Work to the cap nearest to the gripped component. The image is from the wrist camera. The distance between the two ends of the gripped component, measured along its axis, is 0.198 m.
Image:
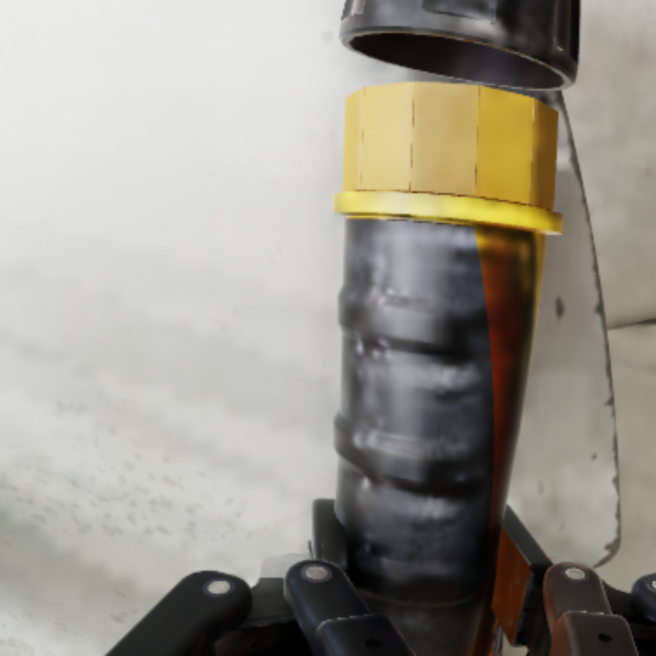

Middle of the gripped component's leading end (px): (452,106)
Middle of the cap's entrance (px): (456,61)
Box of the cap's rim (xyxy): [349, 33, 563, 88]
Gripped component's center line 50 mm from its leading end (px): (439,328)
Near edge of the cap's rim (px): (459,39)
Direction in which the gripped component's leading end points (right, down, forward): [0.03, -0.92, -0.38]
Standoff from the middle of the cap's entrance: 10.9 mm
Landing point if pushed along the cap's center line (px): (459,60)
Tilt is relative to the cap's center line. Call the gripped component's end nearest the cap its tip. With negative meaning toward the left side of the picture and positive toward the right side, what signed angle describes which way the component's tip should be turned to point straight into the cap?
+7°
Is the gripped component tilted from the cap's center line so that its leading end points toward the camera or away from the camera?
Away
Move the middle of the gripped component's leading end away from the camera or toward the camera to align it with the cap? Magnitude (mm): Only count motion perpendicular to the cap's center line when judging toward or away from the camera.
Can't tell exactly from this view: probably between 6.0 mm toward and 4.0 mm away. I'd look again from closer, or from another side.
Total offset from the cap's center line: 2.2 mm
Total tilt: 8°
